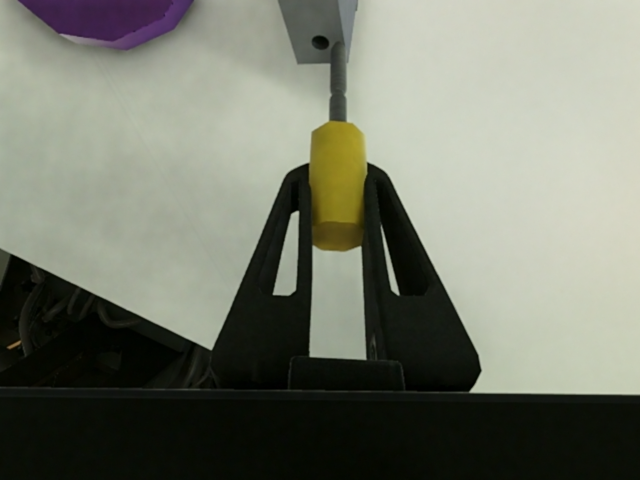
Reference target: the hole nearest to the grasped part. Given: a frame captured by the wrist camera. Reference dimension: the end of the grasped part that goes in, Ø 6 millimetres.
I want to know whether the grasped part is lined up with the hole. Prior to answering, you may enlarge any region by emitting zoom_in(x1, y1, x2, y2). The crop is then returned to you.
zoom_in(280, 10, 400, 130)
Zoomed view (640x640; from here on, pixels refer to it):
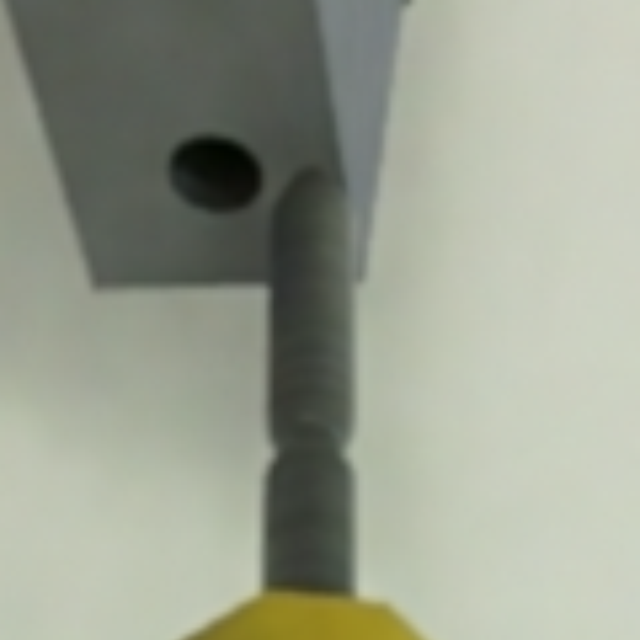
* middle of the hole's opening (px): (215, 174)
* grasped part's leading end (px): (312, 186)
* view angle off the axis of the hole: 45°
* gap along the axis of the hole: 3 mm
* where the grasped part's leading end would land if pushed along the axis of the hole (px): (317, 154)
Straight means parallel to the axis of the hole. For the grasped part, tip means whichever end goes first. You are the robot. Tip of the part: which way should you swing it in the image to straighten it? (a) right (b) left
a
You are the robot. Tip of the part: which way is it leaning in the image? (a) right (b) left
b
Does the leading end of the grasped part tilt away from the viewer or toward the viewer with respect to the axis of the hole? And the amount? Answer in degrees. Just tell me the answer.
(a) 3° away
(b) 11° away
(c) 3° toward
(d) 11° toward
b
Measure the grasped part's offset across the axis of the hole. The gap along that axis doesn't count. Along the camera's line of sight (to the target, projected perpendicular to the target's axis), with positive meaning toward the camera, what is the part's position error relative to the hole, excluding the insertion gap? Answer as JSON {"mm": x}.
{"mm": 4}
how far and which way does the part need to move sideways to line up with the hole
7 mm left
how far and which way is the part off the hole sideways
7 mm right
